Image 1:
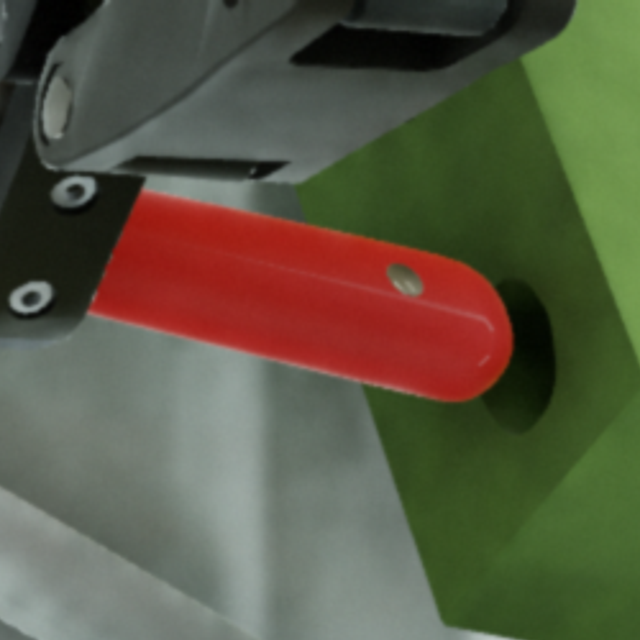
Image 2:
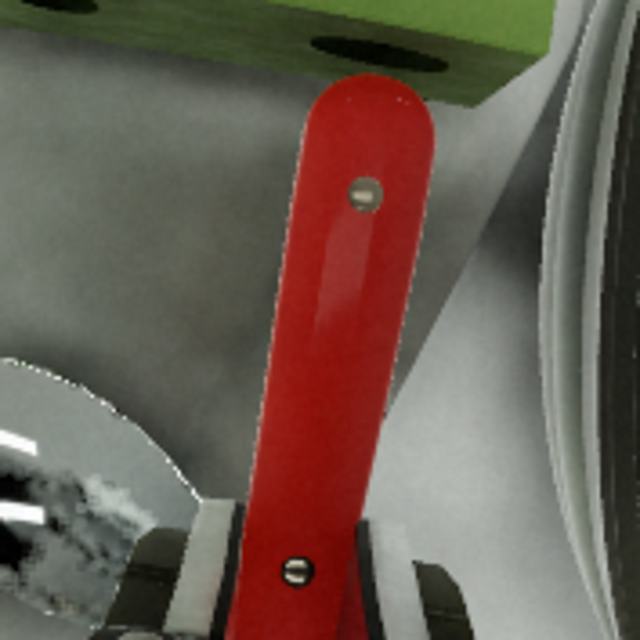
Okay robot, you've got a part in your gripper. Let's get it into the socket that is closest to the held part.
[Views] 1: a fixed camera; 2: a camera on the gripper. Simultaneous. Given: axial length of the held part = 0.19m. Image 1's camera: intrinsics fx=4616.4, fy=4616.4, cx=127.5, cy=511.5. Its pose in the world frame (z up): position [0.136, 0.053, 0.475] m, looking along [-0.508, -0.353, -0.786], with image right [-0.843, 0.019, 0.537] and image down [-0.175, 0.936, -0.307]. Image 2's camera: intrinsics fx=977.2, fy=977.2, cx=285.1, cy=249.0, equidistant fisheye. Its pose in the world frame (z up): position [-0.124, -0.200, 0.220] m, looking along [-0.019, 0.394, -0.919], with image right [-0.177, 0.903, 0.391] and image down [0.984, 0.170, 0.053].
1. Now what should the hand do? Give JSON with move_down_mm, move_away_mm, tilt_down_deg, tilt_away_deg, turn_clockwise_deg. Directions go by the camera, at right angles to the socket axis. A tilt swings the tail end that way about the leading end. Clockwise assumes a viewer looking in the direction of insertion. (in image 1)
{"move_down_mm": 1.1, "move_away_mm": 1.5, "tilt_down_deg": 0, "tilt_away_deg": 0, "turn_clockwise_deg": 0}
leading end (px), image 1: (500, 342)
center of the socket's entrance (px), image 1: (514, 355)
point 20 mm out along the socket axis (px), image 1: (365, 320)
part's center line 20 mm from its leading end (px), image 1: (350, 306)
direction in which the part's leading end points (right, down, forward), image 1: [0.84, 0.17, 0.51]
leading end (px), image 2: (380, 76)
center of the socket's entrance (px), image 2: (379, 55)
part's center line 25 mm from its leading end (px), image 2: (348, 261)
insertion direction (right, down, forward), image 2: [0.18, -0.98, 0.02]
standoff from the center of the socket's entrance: 3.3 mm
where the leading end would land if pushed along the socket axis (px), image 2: (384, 52)
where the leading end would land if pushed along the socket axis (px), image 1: (524, 347)

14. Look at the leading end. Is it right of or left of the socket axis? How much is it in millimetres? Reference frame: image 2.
right, 0.6 mm
